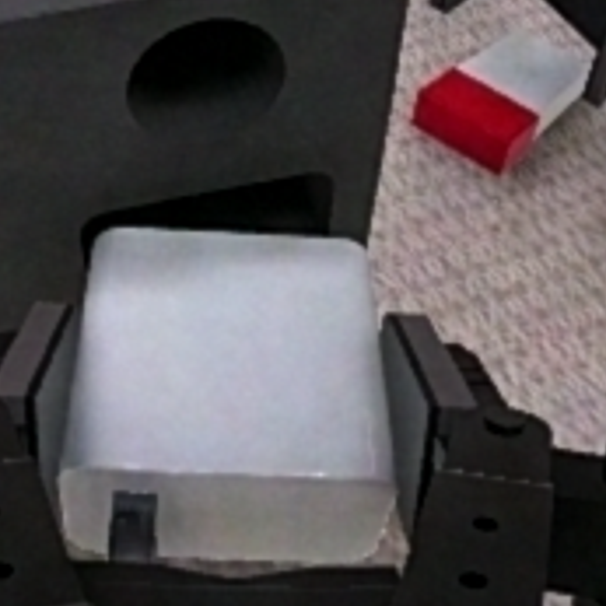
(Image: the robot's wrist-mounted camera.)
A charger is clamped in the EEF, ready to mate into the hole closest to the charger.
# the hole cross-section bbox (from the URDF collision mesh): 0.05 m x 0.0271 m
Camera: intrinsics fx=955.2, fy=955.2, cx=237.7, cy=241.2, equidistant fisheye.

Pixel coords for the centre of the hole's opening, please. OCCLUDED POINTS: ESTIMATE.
(210, 238)

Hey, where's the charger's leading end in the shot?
(229, 283)

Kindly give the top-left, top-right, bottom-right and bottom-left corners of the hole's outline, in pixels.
(75, 217), (337, 167), (326, 255), (92, 303)

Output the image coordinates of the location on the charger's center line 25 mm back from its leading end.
(227, 392)

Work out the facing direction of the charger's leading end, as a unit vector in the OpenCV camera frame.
[0.01, -0.69, 0.73]

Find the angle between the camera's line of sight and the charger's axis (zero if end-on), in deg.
46

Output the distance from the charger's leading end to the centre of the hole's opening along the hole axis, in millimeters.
15

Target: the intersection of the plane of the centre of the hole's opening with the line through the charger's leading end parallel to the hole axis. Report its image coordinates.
(209, 222)

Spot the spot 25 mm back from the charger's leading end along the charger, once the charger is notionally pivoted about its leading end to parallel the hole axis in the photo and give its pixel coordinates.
(266, 400)

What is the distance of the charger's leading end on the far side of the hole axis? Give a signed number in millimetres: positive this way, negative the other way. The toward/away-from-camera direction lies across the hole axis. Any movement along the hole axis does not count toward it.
-5

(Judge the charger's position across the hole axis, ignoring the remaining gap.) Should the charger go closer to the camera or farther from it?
Farther

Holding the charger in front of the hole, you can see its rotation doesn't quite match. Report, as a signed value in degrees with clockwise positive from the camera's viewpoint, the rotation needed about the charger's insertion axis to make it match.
-4 degrees

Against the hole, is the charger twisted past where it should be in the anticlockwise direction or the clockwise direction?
clockwise

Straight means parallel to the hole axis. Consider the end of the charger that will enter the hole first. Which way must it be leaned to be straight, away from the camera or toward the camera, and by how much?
Toward the camera, 11°

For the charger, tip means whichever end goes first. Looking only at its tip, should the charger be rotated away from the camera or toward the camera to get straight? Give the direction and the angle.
Toward the camera, 11°

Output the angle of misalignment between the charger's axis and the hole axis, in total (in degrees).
17
